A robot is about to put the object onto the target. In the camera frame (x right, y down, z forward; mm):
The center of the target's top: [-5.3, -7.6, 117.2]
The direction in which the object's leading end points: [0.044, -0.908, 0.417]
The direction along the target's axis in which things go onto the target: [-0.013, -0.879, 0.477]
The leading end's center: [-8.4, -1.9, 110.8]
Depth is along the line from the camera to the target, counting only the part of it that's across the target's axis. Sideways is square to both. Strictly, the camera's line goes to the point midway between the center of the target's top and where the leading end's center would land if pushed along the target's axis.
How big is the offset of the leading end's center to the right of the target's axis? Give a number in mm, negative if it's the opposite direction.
-3.3
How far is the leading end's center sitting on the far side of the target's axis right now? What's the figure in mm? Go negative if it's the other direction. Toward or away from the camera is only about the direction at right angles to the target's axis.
-2.7
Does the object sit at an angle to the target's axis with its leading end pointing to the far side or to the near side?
near side
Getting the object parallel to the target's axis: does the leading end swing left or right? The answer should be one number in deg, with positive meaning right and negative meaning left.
-3
